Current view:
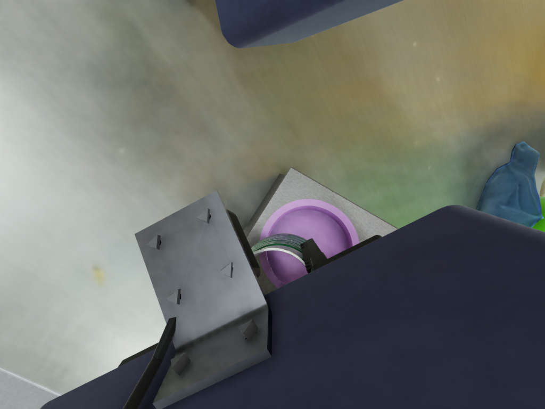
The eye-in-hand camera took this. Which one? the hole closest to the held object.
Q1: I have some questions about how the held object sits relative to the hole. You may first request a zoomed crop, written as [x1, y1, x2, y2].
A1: [160, 160, 390, 390]
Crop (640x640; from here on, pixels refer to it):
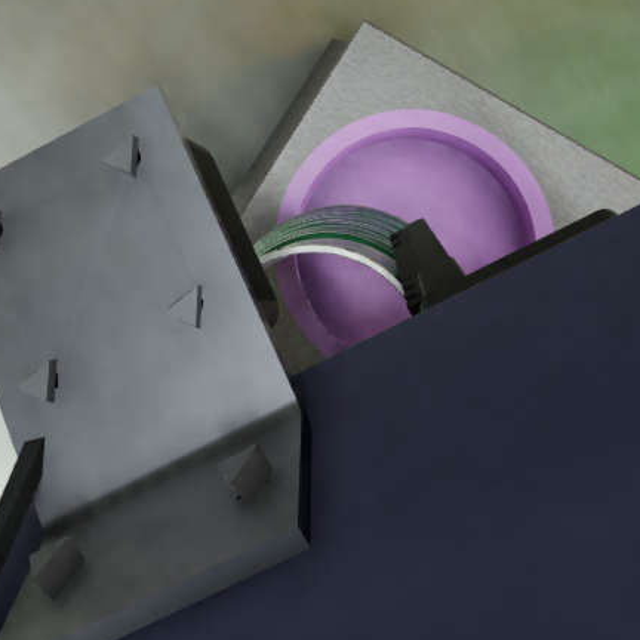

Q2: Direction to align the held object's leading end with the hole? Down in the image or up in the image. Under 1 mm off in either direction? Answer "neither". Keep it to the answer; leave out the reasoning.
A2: Up

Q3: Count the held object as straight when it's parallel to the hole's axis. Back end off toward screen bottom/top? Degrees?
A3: Toward screen bottom, 6°

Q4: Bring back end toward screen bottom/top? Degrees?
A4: Toward screen top, 6°

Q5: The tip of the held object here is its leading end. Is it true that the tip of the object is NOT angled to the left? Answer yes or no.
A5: yes

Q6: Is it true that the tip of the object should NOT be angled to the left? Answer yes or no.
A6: no

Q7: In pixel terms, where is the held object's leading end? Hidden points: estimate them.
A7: (346, 330)

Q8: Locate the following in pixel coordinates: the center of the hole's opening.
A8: (414, 245)

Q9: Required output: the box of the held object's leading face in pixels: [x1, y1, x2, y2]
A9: [225, 205, 472, 459]

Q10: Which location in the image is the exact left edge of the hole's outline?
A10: (293, 246)

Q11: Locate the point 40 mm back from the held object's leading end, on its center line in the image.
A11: (325, 356)

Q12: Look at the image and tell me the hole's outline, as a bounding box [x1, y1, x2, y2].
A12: [293, 127, 536, 370]

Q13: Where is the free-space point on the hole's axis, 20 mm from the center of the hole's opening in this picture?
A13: (421, 239)

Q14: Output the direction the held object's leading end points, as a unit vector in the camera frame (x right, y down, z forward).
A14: [0.14, 0.10, 0.99]

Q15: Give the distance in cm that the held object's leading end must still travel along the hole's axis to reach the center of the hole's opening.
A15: Can't tell exactly from nearly end-on: about 0.00 to 2.00 cm. A look from the side would settle it.

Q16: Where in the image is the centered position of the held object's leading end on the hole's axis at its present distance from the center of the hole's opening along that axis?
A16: (418, 241)

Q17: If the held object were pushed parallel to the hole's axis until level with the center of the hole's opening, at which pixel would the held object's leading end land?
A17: (346, 329)

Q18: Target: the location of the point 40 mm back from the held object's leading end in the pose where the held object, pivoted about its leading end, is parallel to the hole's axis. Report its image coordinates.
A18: (347, 333)
